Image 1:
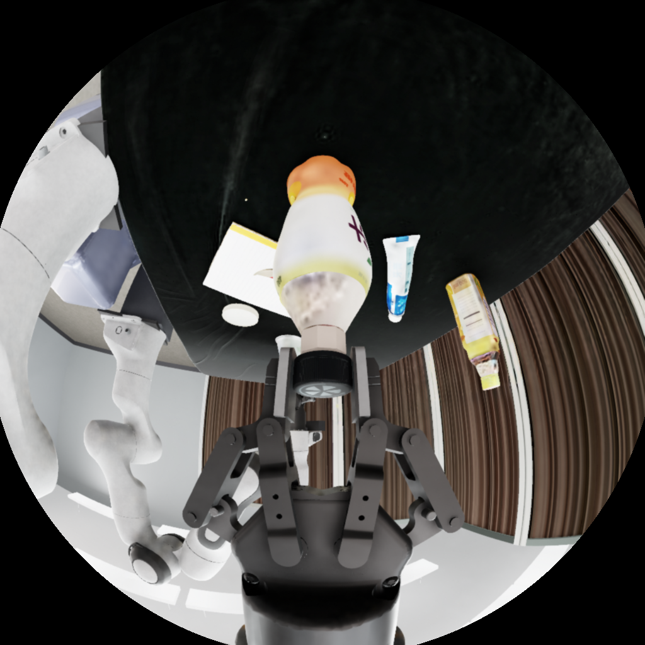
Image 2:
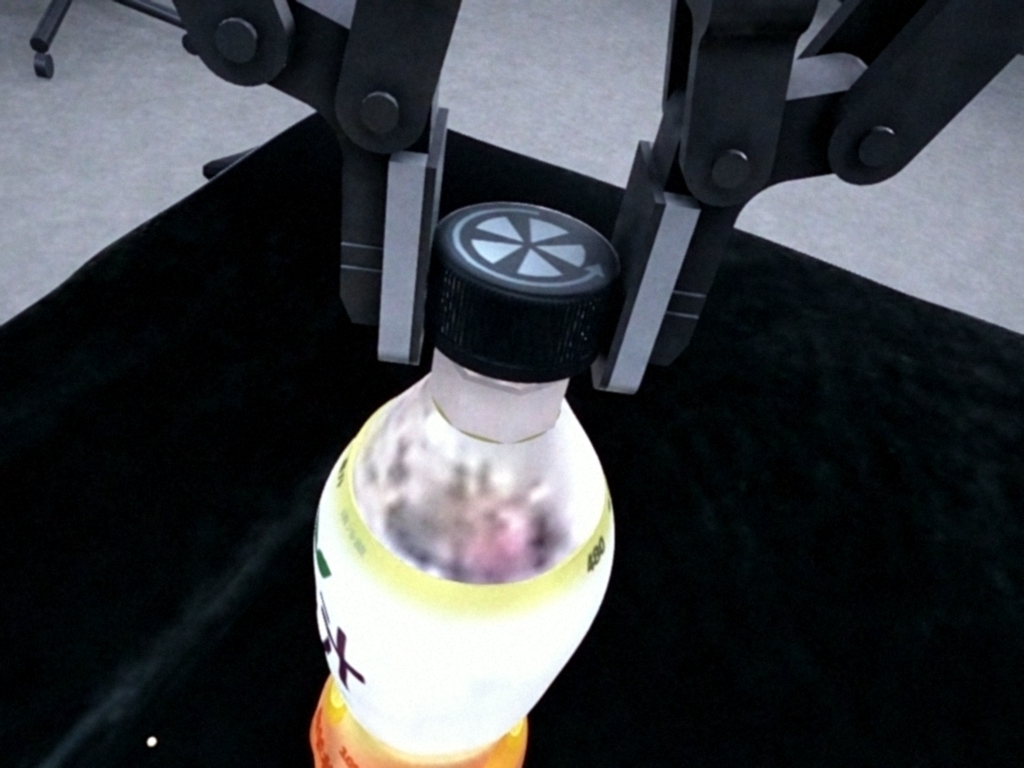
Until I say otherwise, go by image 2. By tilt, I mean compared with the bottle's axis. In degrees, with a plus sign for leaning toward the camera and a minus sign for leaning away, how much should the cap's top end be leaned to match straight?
+6.1°
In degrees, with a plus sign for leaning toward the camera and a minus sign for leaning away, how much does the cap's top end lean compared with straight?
-6.1°
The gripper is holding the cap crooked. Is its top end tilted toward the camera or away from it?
away
